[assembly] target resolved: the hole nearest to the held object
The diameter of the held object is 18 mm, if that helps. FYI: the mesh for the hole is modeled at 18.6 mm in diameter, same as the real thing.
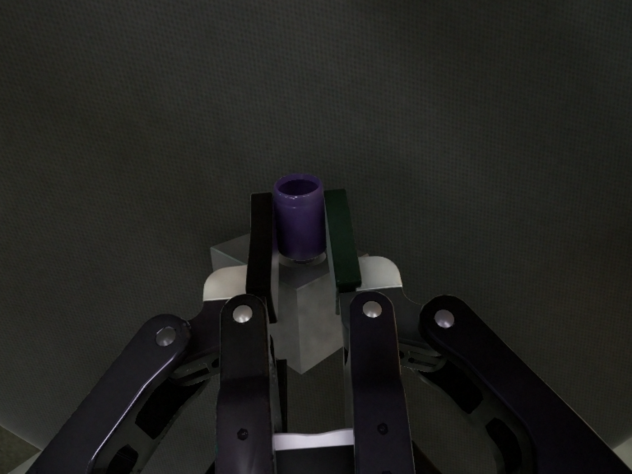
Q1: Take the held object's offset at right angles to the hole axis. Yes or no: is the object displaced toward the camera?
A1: Yes
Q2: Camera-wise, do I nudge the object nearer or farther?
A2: farther
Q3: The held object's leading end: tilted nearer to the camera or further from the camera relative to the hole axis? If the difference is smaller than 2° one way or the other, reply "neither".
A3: further
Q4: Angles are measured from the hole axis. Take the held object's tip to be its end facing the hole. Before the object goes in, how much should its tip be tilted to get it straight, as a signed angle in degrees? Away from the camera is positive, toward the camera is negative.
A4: -14°
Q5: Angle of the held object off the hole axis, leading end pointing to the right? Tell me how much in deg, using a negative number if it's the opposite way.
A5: 1
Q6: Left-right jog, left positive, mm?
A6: 0.7 mm
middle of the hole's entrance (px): (301, 256)
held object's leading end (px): (303, 256)
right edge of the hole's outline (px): (325, 255)
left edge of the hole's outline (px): (276, 257)
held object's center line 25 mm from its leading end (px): (298, 196)
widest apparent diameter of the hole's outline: 49 px
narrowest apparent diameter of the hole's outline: 21 px
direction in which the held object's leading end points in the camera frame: [0.04, 0.80, 0.59]
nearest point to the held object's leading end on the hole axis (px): (301, 248)
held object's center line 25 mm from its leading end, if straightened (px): (300, 189)
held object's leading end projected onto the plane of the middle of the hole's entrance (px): (303, 265)
